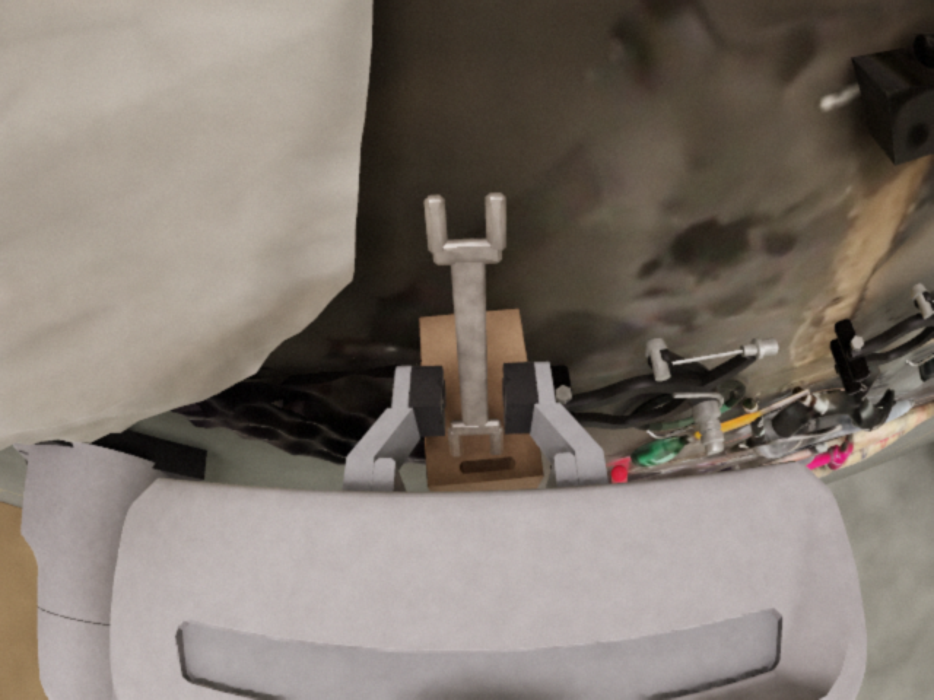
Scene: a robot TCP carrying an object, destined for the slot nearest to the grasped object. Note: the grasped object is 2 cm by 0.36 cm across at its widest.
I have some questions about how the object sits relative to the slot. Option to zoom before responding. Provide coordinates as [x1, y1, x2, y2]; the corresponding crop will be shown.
[370, 270, 610, 510]
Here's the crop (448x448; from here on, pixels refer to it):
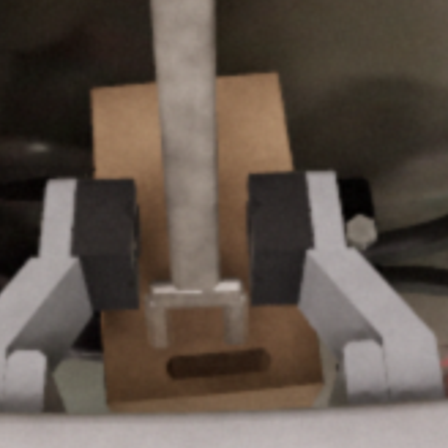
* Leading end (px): [198, 343]
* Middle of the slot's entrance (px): [218, 364]
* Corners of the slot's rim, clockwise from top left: [165, 357], [269, 347], [272, 370], [167, 380]
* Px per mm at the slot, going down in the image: 4.7
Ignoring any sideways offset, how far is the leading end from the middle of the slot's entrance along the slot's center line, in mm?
Unclear from nearly end-on: probably 0 to 12 mm. A look from the side would help.
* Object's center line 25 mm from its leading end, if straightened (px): [196, 307]
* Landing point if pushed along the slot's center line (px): [198, 345]
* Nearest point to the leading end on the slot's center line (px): [218, 362]
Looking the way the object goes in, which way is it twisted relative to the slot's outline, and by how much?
Clockwise, 3.5°
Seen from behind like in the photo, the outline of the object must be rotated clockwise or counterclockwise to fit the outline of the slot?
counterclockwise
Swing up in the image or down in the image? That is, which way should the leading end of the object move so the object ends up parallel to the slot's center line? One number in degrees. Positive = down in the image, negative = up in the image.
-22.5
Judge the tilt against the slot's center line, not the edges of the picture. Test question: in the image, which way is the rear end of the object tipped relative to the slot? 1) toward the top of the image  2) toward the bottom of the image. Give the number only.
1
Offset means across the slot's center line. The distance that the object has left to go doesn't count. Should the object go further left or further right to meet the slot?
right
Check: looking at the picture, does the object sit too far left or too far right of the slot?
Too far left
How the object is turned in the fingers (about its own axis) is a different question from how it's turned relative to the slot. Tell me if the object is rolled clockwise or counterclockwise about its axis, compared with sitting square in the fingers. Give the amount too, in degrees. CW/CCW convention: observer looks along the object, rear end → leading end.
Counterclockwise, 0.2°
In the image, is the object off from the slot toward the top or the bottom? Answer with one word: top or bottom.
top
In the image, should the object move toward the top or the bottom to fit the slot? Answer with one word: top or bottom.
bottom
